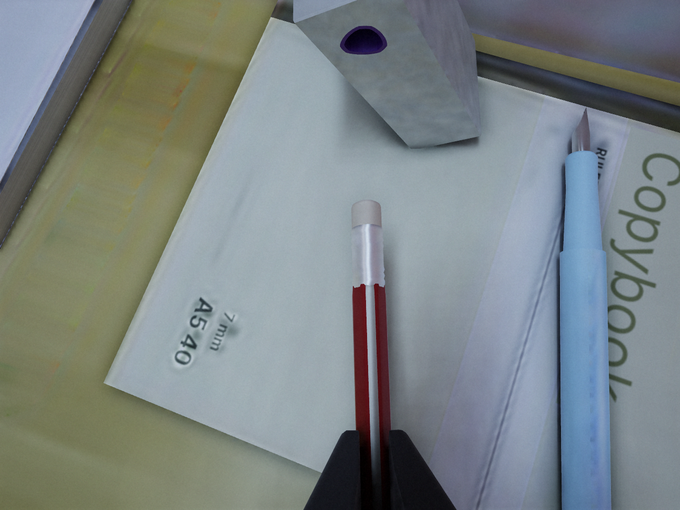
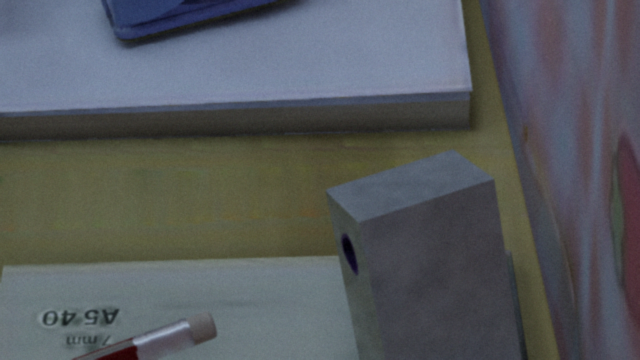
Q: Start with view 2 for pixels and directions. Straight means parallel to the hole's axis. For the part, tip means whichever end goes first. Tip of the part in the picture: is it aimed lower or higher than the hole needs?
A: higher

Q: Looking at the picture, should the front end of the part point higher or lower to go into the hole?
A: lower

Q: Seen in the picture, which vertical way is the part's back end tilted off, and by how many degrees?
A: Down, 2°

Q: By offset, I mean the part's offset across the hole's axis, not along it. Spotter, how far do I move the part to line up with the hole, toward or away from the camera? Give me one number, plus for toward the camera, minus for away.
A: +7.0 mm

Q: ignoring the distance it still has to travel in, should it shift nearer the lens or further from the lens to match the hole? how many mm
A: nearer the lens, 7.0 mm

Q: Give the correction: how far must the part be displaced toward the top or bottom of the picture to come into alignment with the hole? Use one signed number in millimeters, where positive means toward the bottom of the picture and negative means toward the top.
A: -5.4 mm
